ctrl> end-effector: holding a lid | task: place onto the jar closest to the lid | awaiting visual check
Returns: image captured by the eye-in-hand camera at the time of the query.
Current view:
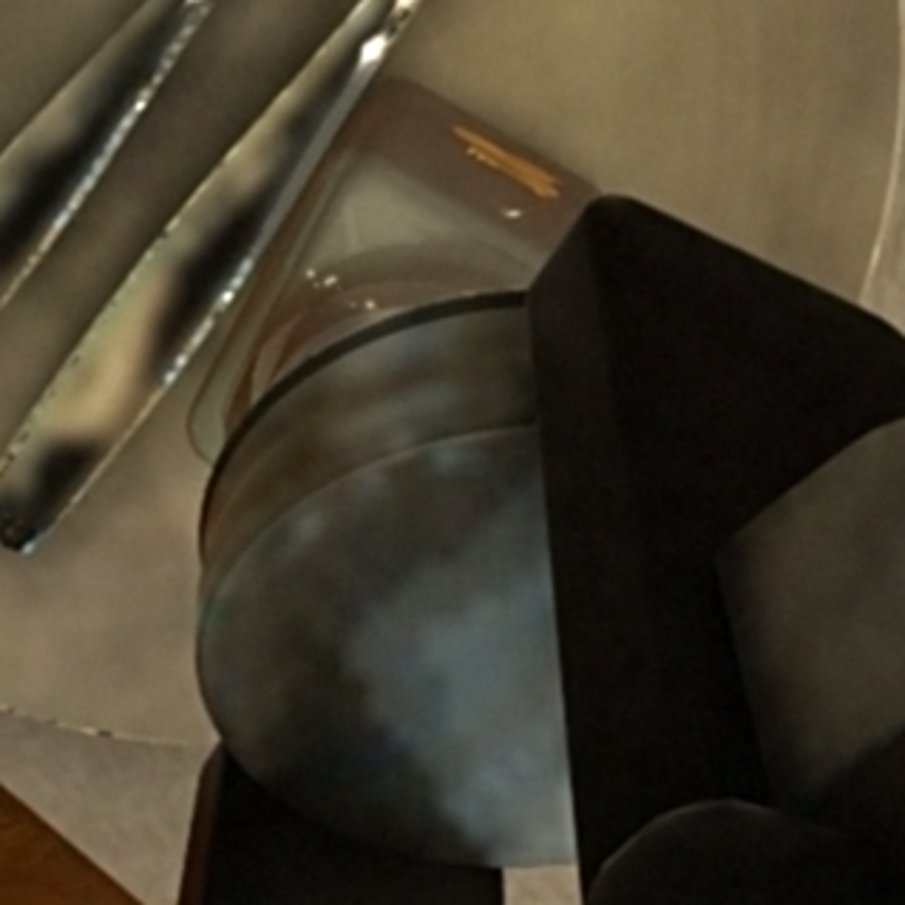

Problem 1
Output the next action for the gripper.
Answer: Swing the lid's tail end 4° to the left and 19° nearer to the camera, pivoting on its leading end. Shift the lid 9.3 mm to the left and 9.3 mm further from the camera. Then push it straight on.
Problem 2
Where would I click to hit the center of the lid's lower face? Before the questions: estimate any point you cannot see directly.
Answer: [526, 551]
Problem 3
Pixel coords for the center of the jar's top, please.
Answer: [414, 467]
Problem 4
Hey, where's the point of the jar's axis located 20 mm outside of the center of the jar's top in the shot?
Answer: [401, 561]
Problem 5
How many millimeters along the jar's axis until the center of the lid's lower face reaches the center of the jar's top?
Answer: 35.9 mm
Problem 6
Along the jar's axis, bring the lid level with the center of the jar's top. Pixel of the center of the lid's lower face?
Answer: [515, 381]
